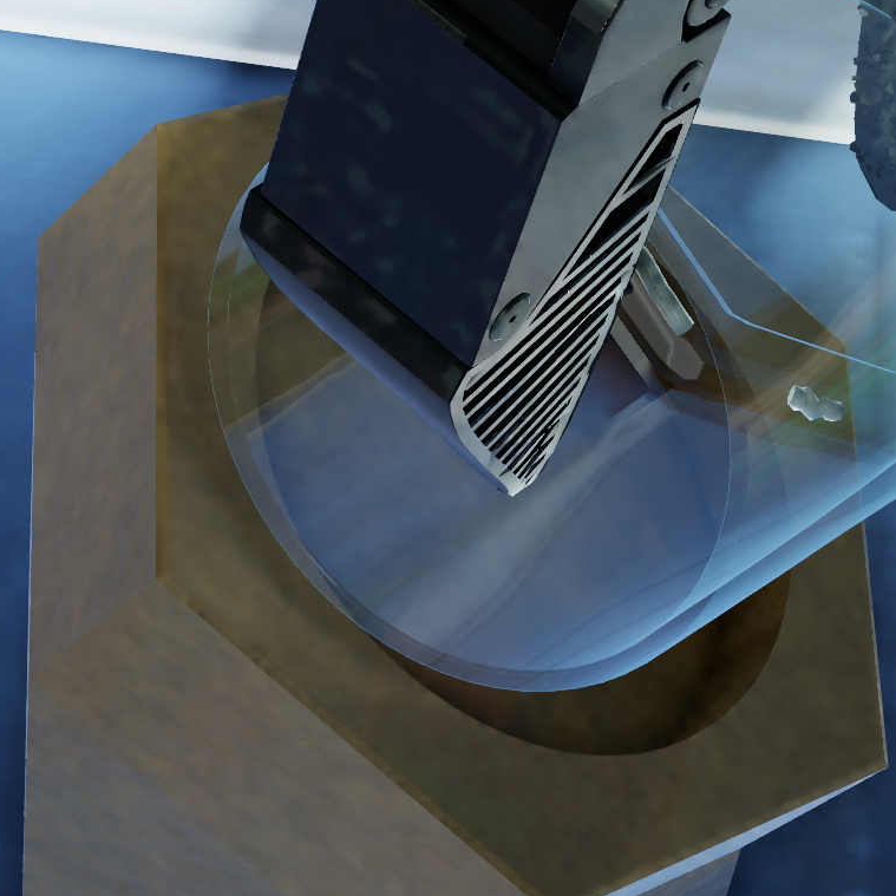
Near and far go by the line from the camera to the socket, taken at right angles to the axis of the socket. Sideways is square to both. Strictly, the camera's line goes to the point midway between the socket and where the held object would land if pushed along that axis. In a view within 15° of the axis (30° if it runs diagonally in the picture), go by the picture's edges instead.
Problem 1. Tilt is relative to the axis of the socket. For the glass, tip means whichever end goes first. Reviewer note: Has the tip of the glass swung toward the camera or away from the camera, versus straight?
The tip has swung 6° away from the camera.
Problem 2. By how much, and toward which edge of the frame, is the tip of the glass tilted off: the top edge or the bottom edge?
2° toward the top edge
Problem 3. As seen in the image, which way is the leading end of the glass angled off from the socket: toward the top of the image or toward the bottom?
top
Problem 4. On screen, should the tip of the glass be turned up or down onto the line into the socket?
down
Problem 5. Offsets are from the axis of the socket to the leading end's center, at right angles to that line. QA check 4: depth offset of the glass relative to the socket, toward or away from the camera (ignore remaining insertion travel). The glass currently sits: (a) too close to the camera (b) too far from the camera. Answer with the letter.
a
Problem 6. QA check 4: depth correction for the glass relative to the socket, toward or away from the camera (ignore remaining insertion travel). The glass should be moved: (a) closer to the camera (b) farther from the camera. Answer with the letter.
b
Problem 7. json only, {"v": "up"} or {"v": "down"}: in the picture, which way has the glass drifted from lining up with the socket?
{"v": "up"}
